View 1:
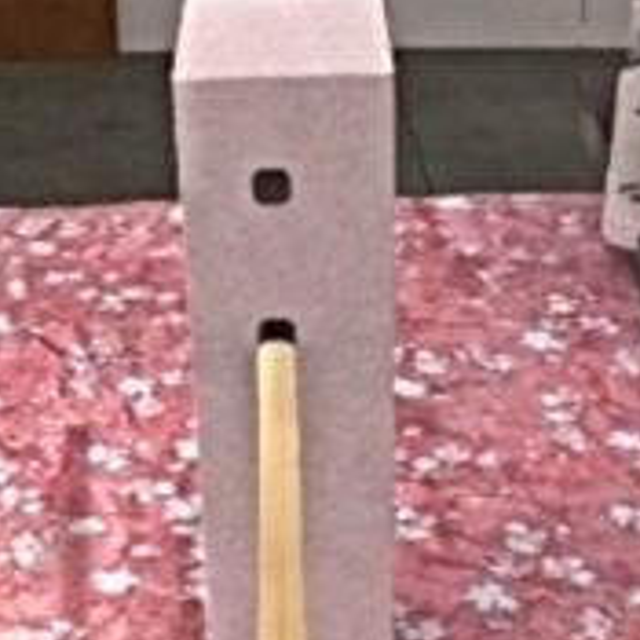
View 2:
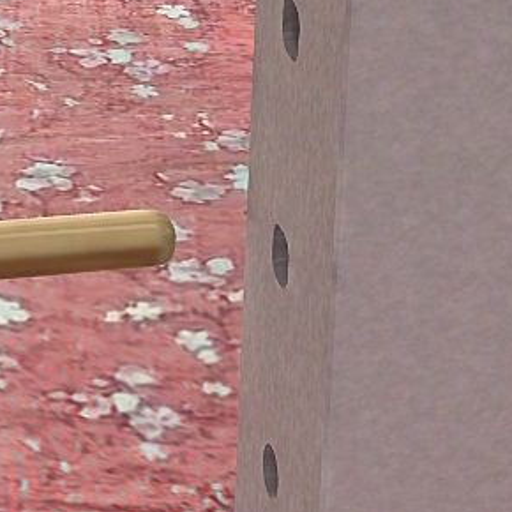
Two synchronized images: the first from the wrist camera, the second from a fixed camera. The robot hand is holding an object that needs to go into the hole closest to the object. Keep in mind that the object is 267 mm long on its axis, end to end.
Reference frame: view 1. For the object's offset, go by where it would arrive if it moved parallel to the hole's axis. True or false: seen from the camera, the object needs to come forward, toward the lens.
False
